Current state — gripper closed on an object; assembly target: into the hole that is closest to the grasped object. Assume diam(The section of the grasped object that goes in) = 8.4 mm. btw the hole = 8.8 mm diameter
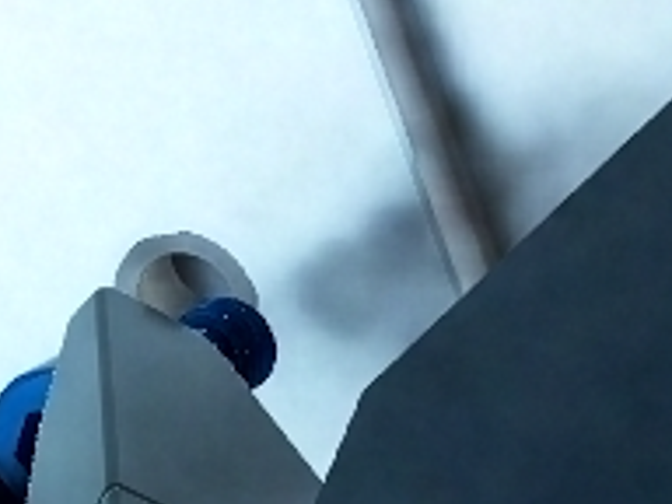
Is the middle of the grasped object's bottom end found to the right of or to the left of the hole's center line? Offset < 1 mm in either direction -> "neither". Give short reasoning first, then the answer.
Leading end at [232, 343], hole at [184, 299]
Gap along the axis ≈ 10.6 mm
Pushed straight in, it lands at [266, 293]
Its miss has a component of 81.8 px to the right
Scale that way ≈ 11.21 px/mm
Offset = 81.8 / 11.21 = 7.3 mm
So: right
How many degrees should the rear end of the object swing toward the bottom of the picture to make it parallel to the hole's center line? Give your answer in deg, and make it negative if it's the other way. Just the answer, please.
+6
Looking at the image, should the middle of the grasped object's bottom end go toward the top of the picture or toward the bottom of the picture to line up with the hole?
down
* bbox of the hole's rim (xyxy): [137, 252, 233, 345]
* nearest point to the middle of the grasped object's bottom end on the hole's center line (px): [147, 349]
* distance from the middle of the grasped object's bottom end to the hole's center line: 7.5 mm
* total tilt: 13°
